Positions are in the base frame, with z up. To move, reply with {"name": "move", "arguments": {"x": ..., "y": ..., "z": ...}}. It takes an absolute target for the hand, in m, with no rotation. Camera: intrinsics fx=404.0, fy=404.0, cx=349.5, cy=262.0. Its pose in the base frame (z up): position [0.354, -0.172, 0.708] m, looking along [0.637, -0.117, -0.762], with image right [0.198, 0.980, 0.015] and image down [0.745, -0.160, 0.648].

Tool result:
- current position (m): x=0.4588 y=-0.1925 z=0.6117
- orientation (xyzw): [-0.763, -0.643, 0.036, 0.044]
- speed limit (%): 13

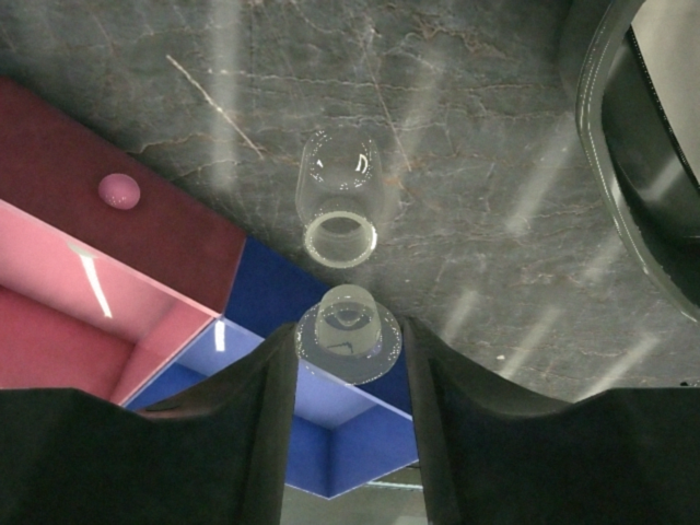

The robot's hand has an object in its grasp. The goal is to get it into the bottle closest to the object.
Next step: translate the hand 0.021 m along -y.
{"name": "move", "arguments": {"x": 0.4588, "y": -0.2135, "z": 0.6117}}
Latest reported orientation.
[-0.763, -0.643, 0.036, 0.044]
